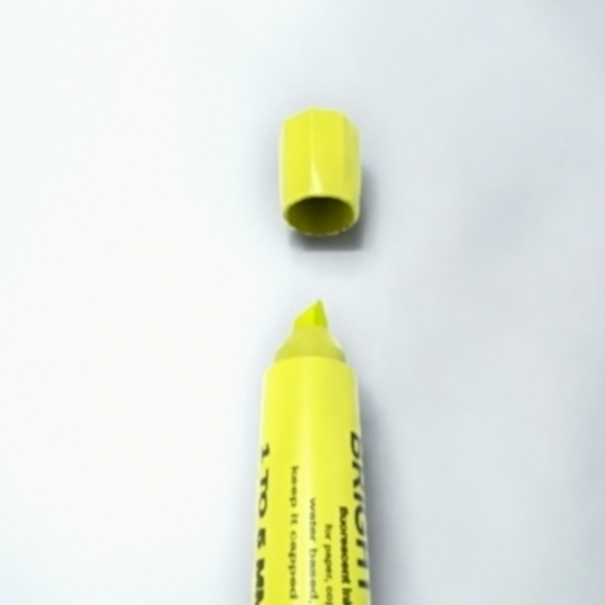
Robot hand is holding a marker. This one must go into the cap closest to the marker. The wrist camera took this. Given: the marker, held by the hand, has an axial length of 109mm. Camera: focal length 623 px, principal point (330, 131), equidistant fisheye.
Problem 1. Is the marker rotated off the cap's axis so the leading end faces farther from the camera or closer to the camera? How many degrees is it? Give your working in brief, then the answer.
If it were straight, the marker would be seen about 64° from end-on
It's seen about 55° from end-on
Its tail end leans 64 - 55 = 9° closer to the camera, so its leading end points farther from the camera
=> 9° farther
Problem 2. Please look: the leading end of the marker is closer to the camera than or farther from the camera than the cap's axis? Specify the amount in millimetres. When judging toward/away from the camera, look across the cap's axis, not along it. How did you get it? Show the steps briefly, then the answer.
Leading end at (312, 303), cap at (320, 216)
Gap along the axis ≈ 22.9 mm
Pushed straight in, it lands at (311, 204)
Its miss has a component of 12.1 px closer to the camera
Scale that way ≈ 2.71 px/mm
Offset = 12.1 / 2.71 = 4.5 mm
=> 4.5 mm closer
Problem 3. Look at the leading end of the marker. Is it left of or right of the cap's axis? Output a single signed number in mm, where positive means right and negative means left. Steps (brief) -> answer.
Leading end at (312, 303), cap at (320, 216)
Gap along the axis ≈ 22.9 mm
Pushed straight in, it lands at (311, 204)
Its miss has a component of 8.9 px left
Scale that way ≈ 4.77 px/mm
Offset = 8.9 / 4.77 = 1.9 mm
=> -1.9
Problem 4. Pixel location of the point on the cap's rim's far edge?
(320, 234)
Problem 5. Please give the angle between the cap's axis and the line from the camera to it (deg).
56
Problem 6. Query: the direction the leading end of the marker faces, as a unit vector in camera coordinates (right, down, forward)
[-0.02, -0.63, 0.78]
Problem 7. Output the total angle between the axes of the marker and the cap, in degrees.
9
